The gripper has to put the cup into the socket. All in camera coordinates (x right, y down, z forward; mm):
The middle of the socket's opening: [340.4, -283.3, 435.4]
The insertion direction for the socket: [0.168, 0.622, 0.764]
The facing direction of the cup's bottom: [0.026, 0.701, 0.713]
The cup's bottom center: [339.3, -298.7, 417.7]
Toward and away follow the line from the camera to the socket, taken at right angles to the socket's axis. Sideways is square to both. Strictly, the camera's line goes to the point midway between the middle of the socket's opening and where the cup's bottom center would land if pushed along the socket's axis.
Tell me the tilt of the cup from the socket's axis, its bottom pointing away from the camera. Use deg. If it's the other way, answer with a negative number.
-9
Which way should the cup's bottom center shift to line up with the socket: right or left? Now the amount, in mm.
Left, 2.0 mm
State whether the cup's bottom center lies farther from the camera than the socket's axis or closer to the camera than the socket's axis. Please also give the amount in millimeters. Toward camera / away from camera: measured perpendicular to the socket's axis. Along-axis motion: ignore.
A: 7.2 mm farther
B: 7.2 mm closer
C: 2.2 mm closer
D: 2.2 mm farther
D
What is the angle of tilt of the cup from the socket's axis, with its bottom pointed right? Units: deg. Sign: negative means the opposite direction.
-4
